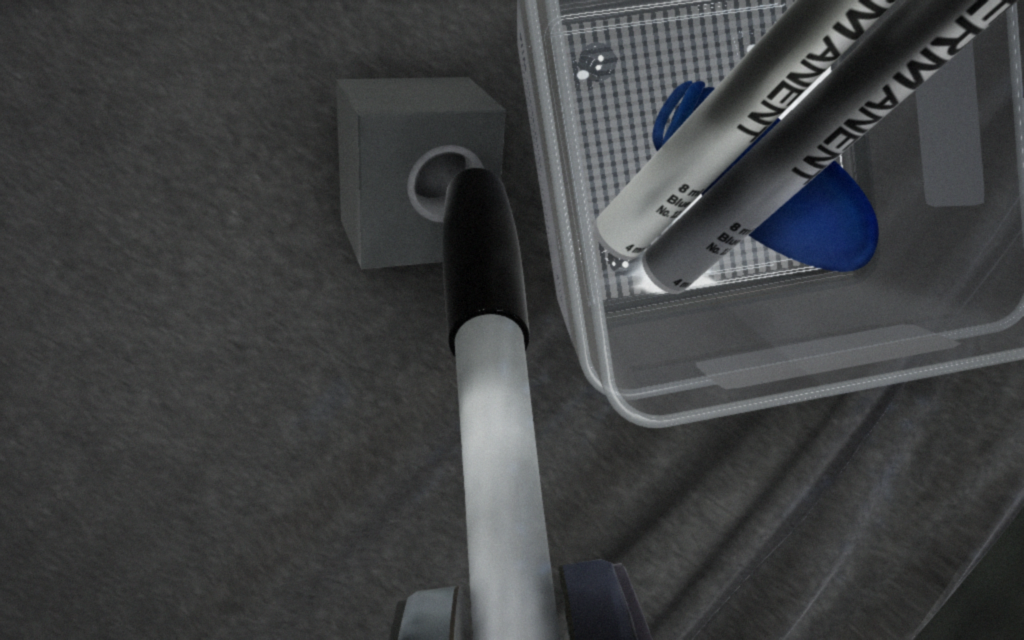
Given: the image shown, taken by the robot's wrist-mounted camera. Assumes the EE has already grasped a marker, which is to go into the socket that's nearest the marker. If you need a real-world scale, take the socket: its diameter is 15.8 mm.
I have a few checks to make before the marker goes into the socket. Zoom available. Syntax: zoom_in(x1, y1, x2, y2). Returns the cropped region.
zoom_in(380, 60, 660, 340)
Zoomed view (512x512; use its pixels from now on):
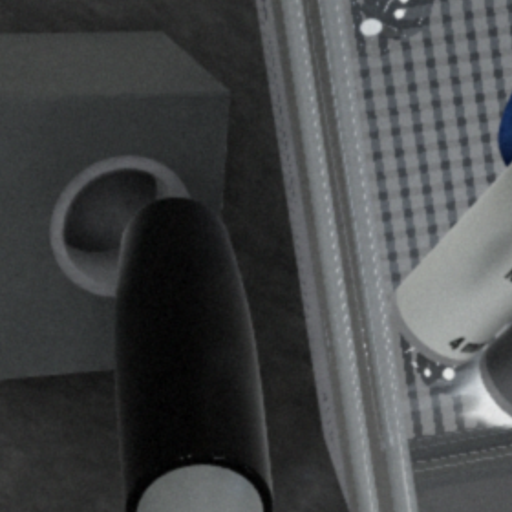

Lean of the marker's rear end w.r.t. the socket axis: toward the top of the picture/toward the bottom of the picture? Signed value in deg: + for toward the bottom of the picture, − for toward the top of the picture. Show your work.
Leading end at (174,240)
50 mm back along its center line: (198,501)
If it were straight, that would be at (329,432)
The difference has a component of 57.5 px toward the bottom of the picture
At about 9.0 px/mm, that's 57.5 / 9.0 = 6.4 mm
Its rear end leans asin(6.4 / 50) = 7° that way, so its leading end points toward the top of the picture
=> +7

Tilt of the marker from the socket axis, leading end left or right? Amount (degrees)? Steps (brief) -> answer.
Leading end at (174,240)
50 mm back along its center line: (198,501)
If it were straight, that would be at (329,432)
The difference has a component of 125.1 px left
At about 10.01 px/mm, that's 125.1 / 10.01 = 12.5 mm
Its rear end leans asin(12.5 / 50) = 14° that way, so its leading end points right
=> Right, 14 deg

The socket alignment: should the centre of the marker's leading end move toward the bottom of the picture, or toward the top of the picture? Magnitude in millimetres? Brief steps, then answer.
Leading end at (174,240), socket at (123,227)
Gap along the axis ≈ 12.7 mm
Pushed straight in, it lands at (145,204)
Its miss has a component of 20.4 px toward the top of the picture
Scale that way ≈ 7.36 px/mm
Offset = 20.4 / 7.36 = 2.8 mm
=> Down, 2.8 mm
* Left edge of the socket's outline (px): (62,235)
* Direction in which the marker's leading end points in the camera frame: [-0.08, -0.62, 0.78]
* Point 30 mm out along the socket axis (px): (194,322)
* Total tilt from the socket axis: 16 deg
